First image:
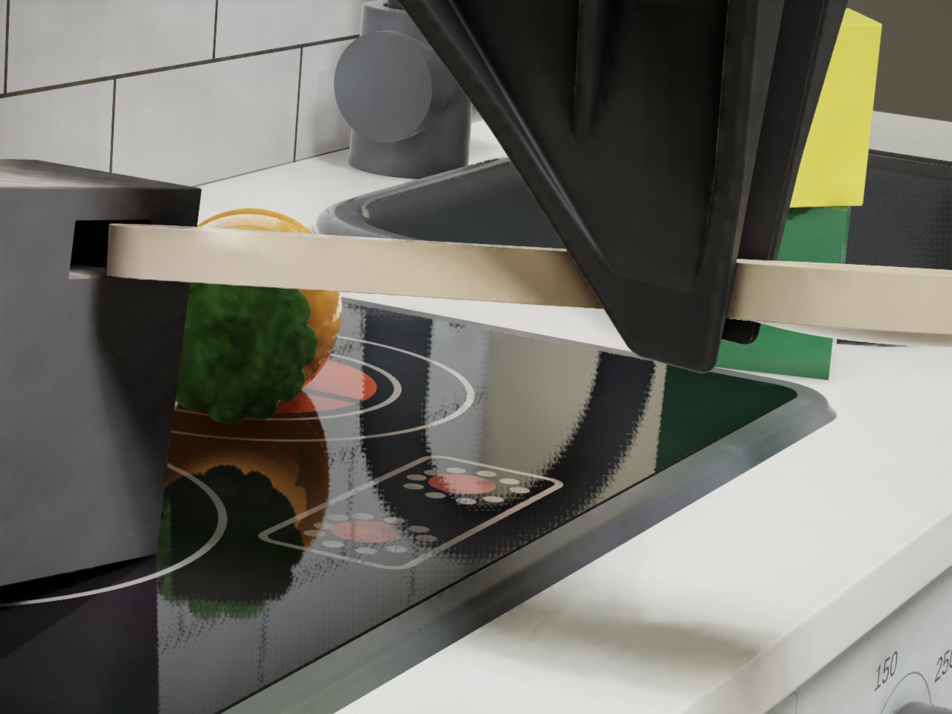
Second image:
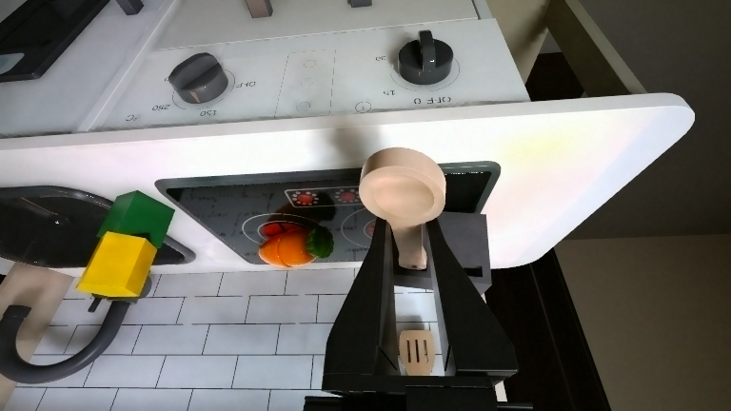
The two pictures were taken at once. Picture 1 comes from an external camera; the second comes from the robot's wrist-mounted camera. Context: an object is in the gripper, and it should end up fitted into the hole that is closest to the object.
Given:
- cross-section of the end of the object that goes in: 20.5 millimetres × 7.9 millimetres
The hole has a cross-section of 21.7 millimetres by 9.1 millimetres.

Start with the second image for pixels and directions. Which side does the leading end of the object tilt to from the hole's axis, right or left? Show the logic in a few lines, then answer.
Leading end at (413, 264)
50 mm back along its center line: (411, 245)
If it were straight, that would be at (416, 238)
The difference has a component of 4.9 px left
At about 1.57 px/mm, that's 4.9 / 1.57 = 3.1 mm
Its back end leans asin(3.1 / 50) = 4° that way, so its leading end points right
Answer: Right

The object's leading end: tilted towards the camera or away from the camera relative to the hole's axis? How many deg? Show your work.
Leading end at (413, 264)
50 mm back along its center line: (411, 245)
If it were straight, that would be at (416, 238)
The difference has a component of 7.2 px towards the camera
At about 1.42 px/mm, that's 7.2 / 1.42 = 5.1 mm
Its back end leans asin(5.1 / 50) = 6° that way, so its leading end points away from the camera
Answer: Away, 6°

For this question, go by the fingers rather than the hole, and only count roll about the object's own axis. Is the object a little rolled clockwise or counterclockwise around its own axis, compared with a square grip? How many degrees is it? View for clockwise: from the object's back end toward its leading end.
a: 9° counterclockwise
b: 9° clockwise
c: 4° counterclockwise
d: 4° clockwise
b
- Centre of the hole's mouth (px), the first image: (110, 248)
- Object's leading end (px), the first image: (115, 249)
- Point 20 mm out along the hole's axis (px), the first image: (221, 269)
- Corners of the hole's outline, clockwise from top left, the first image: (75, 220), (151, 219), (144, 276), (68, 279)
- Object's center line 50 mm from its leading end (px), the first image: (413, 268)
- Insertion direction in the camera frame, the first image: [-0.89, -0.17, 0.42]
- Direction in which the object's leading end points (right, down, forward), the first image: [-0.93, -0.07, 0.36]
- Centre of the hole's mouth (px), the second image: (413, 264)
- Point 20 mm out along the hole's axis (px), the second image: (414, 255)
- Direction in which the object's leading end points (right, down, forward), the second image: [0.18, 0.43, 0.89]
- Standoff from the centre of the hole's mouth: 0.9 mm
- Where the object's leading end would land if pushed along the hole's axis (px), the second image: (413, 264)
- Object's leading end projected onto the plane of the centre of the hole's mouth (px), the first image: (110, 248)

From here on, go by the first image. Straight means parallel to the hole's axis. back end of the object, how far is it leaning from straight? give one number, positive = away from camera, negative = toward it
+3°

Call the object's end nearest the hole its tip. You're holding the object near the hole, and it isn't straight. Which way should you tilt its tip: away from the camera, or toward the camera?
away
